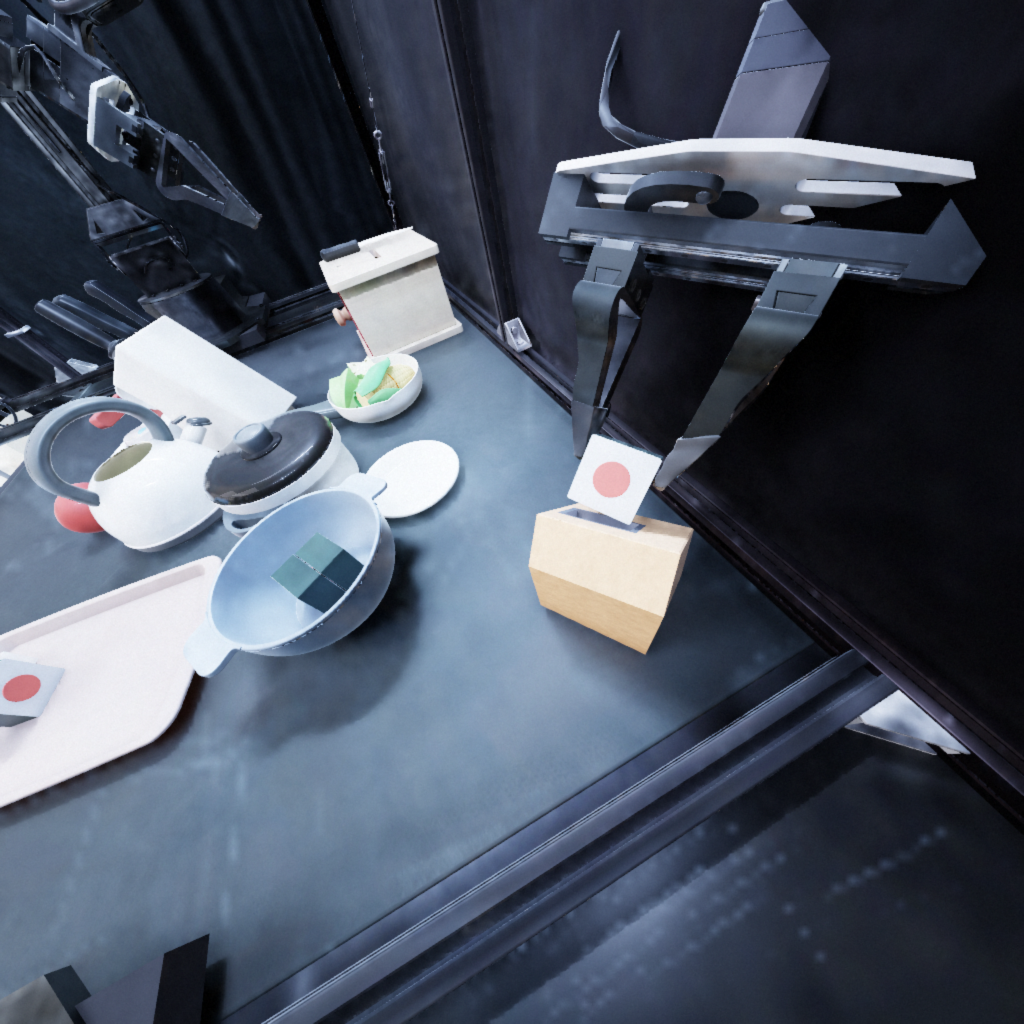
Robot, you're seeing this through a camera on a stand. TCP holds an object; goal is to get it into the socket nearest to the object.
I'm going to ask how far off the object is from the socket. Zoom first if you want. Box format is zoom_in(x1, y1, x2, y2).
zoom_in(510, 410, 680, 580)
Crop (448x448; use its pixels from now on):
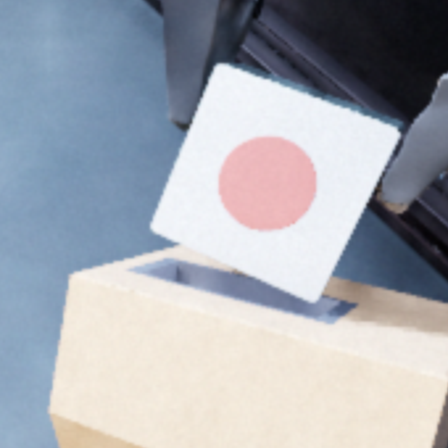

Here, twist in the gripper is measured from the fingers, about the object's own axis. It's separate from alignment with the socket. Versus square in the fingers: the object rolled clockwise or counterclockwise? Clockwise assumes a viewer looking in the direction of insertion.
Counterclockwise

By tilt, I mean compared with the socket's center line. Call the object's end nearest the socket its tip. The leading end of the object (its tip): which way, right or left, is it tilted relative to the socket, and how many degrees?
Left, 11.7°

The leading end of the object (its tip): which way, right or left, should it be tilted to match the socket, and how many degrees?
Right, 11.7°

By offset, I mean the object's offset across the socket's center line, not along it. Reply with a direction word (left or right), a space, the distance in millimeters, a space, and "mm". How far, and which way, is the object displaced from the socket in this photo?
left 1.5 mm

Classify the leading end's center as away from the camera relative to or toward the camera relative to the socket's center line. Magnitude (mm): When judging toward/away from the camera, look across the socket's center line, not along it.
Unclear from this view: somewhere between 6.0 mm toward and 6.0 mm away. A closer look or another angle would help.

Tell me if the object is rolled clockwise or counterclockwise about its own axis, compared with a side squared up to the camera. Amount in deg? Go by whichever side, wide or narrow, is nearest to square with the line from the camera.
6.1 deg clockwise

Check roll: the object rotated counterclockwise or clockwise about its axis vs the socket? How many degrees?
7.7 deg counterclockwise

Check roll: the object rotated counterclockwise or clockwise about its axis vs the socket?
Counterclockwise

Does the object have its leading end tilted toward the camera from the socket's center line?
No

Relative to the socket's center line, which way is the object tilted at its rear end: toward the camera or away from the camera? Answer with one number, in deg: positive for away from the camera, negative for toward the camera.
-5.2
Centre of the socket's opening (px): (241, 287)
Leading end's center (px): (239, 256)
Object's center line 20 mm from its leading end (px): (279, 167)
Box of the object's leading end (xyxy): [148, 215, 328, 305]
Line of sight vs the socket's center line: 78.2 deg
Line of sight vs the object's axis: 75.2 deg
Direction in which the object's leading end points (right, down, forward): [-0.30, 0.88, 0.36]
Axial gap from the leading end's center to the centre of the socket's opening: 6.3 mm
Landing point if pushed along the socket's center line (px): (233, 285)
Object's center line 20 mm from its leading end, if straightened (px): (259, 161)
